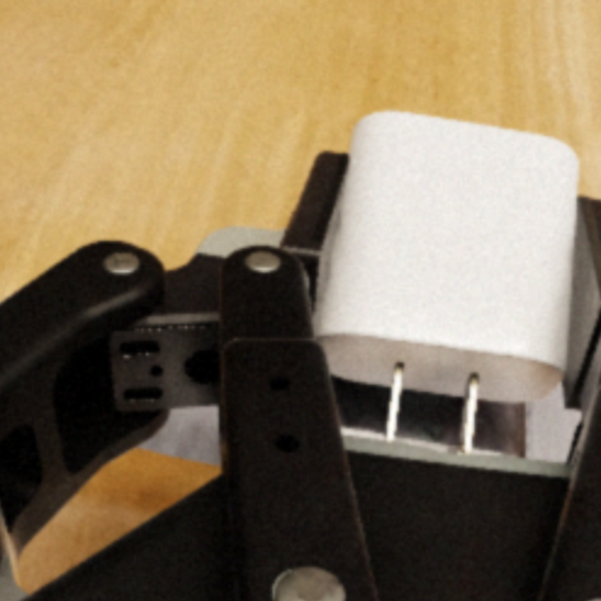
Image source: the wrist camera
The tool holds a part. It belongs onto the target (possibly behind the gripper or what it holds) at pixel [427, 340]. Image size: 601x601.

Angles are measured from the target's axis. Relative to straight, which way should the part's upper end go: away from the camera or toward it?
Its upper end should go away from the camera.
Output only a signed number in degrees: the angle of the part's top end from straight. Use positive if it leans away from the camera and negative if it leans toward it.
-20.1
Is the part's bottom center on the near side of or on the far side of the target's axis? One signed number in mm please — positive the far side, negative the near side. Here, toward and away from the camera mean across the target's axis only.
3.9
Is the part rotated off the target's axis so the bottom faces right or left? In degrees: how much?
0.0°
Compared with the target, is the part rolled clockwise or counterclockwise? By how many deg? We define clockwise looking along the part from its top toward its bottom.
Clockwise, 0.5°
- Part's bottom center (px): (441, 289)
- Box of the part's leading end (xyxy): [337, 182, 535, 405]
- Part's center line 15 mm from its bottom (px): (450, 258)
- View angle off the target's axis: 39.3°
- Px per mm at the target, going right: 5.0
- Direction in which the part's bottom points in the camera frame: [-0.16, 0.36, 0.92]
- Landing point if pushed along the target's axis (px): (430, 326)
